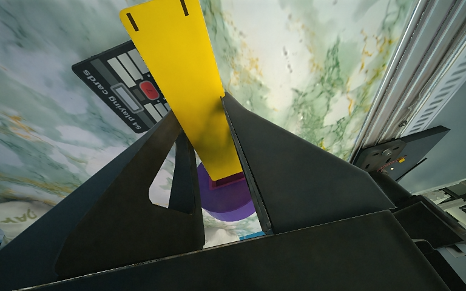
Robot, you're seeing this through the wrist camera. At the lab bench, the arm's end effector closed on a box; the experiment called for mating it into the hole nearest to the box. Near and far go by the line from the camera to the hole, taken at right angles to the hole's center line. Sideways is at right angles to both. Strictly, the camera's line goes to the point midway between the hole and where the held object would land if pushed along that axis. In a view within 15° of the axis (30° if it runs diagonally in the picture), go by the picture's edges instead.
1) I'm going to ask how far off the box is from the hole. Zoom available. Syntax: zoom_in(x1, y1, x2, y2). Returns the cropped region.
zoom_in(70, 0, 310, 240)
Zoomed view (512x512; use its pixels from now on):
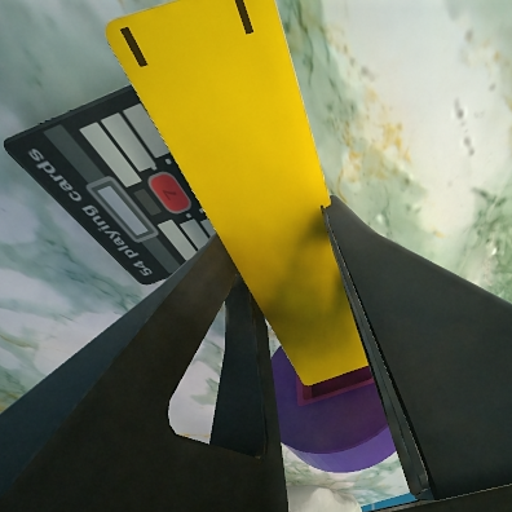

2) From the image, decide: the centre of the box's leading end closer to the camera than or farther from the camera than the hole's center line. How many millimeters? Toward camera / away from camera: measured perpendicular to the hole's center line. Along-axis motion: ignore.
Closer, 6.4 mm

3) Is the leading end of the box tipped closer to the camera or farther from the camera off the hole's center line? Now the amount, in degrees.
Closer, 1°

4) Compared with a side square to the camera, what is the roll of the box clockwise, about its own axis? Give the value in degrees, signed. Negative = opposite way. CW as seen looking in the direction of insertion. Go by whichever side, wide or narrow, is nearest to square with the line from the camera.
5

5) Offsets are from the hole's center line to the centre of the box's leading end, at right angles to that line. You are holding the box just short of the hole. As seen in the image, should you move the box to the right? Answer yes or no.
No

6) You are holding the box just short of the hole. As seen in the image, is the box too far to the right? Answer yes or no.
Yes

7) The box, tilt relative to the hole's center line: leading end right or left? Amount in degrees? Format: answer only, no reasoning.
Left, 5°

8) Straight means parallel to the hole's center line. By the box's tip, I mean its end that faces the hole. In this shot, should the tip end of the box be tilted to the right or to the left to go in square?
It should be tilted to the right.

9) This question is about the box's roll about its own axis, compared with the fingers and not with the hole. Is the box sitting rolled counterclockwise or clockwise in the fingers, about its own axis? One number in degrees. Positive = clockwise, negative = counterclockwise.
-6
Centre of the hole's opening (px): (334,367)
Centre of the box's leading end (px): (334,356)
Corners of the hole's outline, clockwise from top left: (300,357), (361,336), (373,378), (303,401)
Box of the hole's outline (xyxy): [300, 336, 373, 401]
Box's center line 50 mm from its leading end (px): (292,253)
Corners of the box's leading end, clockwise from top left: (299,348), (360,327), (375,364), (305,388)
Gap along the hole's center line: 13.4 mm
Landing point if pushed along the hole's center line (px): (344,373)
